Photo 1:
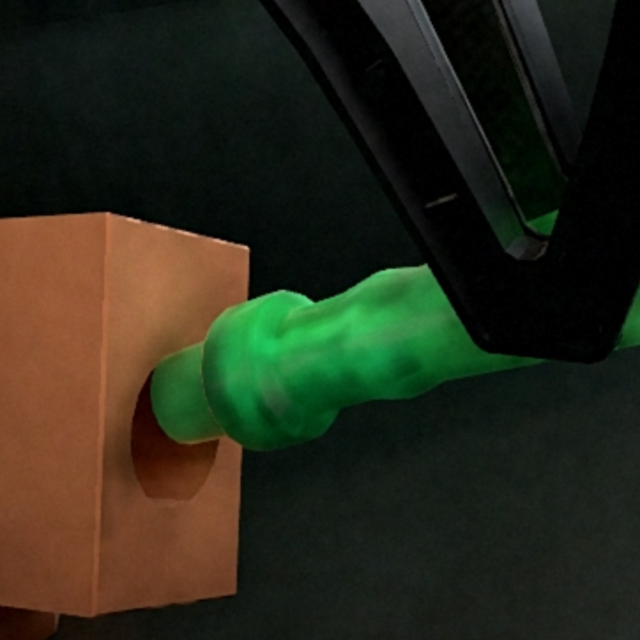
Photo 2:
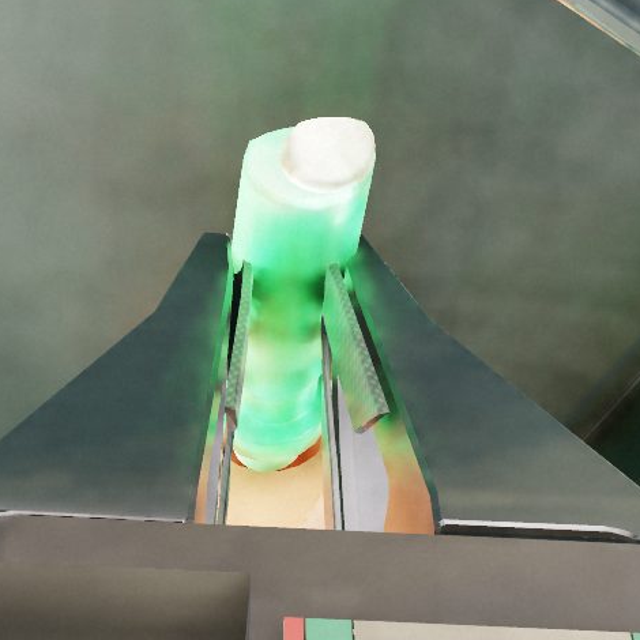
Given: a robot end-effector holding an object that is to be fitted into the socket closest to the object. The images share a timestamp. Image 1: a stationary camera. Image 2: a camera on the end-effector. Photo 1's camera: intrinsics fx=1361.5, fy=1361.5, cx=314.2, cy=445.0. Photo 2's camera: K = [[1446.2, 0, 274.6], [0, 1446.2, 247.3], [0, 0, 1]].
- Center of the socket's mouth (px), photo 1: (177, 430)
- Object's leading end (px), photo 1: (179, 399)
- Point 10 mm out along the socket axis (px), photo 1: (241, 433)
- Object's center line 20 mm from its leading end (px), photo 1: (296, 362)
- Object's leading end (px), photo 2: (268, 441)
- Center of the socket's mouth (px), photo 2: (270, 427)
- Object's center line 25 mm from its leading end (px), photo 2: (277, 382)
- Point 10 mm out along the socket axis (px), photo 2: (274, 390)
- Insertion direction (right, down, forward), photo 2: [-0.07, 0.71, 0.70]
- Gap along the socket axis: 1.5 mm
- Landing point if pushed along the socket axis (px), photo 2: (267, 447)
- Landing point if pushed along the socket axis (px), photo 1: (170, 399)
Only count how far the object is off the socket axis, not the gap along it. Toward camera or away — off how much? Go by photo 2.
4.4 mm toward the camera.
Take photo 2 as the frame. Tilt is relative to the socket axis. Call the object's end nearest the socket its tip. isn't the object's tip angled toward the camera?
no
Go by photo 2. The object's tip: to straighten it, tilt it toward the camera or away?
Toward, by 16°.
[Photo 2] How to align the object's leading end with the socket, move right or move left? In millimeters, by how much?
0.1 mm right
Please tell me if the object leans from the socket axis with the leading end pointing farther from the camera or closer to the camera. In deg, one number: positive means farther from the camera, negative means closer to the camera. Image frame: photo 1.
8
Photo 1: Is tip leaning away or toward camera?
away
